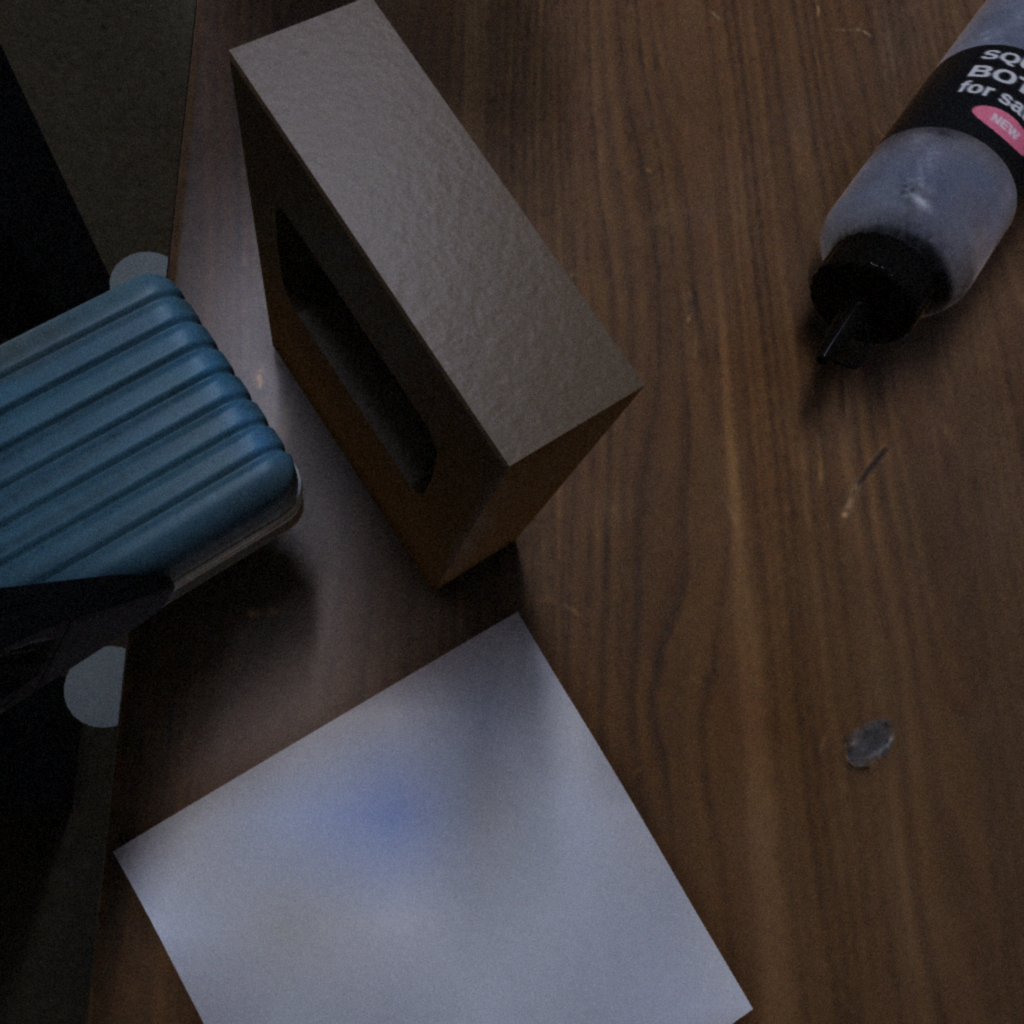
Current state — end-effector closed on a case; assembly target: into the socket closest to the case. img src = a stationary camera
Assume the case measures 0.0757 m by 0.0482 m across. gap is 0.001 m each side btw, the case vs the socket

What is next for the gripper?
Move the case 5.3 mm down in the image and 29.8 mm toward the camera. Then slide it straight in.

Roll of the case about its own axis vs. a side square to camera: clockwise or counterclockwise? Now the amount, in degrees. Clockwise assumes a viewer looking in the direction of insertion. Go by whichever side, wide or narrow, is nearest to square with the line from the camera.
21 degrees counterclockwise
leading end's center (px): x=247, y=393
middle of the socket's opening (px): x=353, y=360
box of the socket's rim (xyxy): [271, 191, 442, 504]
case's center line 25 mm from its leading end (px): x=168, y=437
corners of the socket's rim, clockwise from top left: x=271, y=191, x=442, y=448, x=422, y=504, x=282, y=291
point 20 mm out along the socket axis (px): x=286, y=395
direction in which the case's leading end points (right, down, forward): [0.81, -0.53, 0.26]
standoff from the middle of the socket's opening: 25.2 mm
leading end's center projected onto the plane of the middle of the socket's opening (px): x=323, y=354
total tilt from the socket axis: 3 degrees
